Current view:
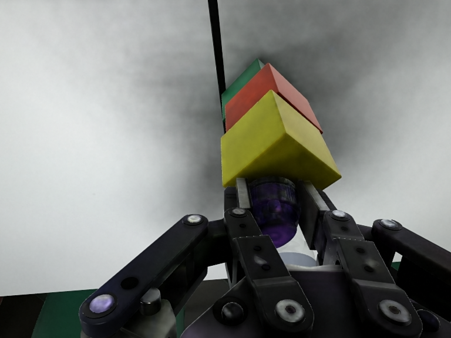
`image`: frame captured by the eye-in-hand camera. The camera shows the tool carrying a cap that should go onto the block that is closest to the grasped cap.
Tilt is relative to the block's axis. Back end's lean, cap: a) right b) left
b

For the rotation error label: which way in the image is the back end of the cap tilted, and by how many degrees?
Left, 3°

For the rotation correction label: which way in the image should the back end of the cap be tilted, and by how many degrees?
Right, 3°

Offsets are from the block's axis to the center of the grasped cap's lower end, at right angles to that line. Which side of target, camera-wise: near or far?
Far.

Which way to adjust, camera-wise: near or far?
Near.

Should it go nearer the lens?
Yes

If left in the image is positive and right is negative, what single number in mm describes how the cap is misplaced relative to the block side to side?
+8.4 mm
